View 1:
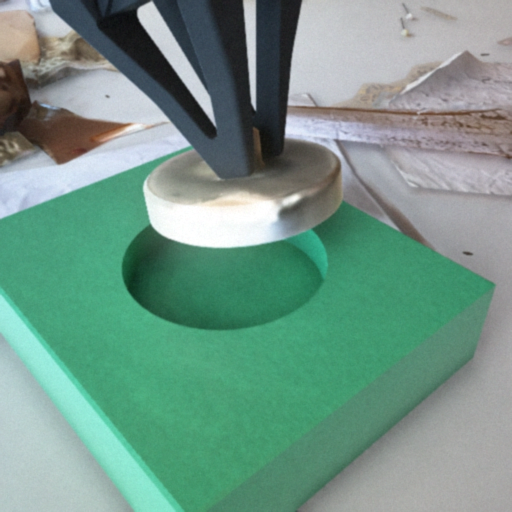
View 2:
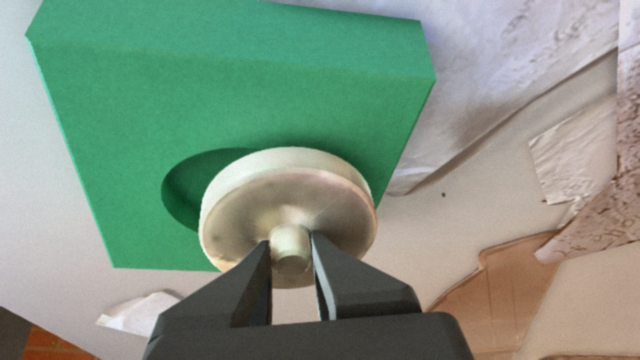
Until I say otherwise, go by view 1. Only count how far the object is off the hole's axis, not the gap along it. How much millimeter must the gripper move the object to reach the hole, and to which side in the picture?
7.9 mm to the left

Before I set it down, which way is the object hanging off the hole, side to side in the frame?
Right

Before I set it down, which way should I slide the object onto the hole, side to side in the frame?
Left

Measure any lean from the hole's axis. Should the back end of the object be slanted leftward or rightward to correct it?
It should be slanted rightward.

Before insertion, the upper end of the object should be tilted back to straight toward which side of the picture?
Right

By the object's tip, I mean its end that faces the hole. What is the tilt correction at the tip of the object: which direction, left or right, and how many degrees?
Left, 6°

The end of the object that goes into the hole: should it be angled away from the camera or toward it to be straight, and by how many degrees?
Away from the camera, 10°

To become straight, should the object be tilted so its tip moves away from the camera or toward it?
It should be tilted so its tip moves away from the camera.

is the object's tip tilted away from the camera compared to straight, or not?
no

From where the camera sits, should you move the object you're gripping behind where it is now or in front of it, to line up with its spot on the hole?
In front

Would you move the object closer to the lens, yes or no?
Yes
